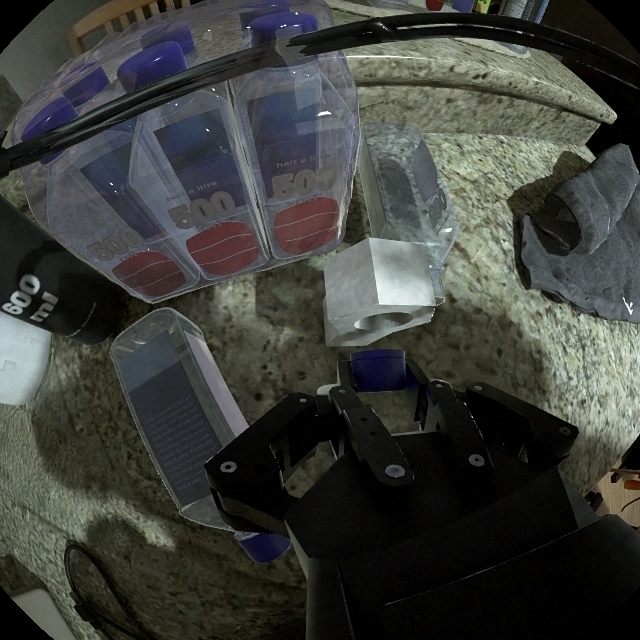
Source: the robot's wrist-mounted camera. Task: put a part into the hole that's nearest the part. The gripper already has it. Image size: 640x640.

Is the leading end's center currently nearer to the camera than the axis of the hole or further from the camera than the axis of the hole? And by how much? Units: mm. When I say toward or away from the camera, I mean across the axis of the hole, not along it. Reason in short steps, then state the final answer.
Leading end at (377, 353), hole at (384, 321)
Gap along the axis ≈ 15.7 mm
Pushed straight in, it lands at (374, 327)
Its miss has a component of 4.4 px further from the camera
Scale that way ≈ 0.44 px/mm
Offset = 4.4 / 0.44 = 10.0 mm
So: 10.0 mm further
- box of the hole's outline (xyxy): [354, 312, 413, 329]
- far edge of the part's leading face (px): (378, 357)
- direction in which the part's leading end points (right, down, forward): [-0.02, -0.96, 0.26]
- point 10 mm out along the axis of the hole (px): (386, 339)
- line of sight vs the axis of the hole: 75 degrees
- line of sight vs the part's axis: 82 degrees
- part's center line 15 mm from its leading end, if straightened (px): (380, 379)
